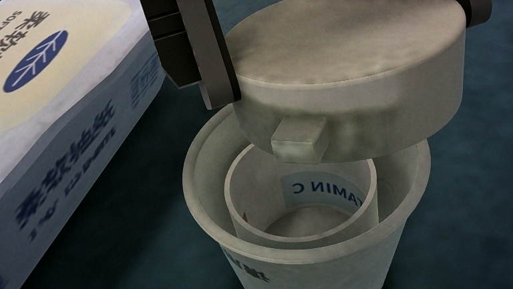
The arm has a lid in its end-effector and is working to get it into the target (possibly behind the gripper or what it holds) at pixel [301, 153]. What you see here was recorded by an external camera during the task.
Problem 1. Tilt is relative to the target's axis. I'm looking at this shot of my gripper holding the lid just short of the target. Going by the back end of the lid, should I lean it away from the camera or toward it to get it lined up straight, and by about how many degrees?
Toward the camera, 12°

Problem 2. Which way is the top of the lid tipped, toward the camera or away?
away

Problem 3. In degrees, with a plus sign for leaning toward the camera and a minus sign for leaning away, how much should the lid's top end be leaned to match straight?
+12°

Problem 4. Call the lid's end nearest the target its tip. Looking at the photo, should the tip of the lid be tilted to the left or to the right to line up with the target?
To the left.

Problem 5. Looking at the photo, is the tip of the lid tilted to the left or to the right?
To the right.

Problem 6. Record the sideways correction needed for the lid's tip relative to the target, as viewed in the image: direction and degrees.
Left, 2°

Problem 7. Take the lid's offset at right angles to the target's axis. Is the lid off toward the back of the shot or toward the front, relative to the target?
Toward the front

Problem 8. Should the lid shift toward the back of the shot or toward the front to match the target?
Toward the back

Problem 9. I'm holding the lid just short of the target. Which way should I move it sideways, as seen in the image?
Left.

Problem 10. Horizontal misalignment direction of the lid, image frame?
right

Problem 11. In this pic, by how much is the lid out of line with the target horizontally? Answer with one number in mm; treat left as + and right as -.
-13.4 mm
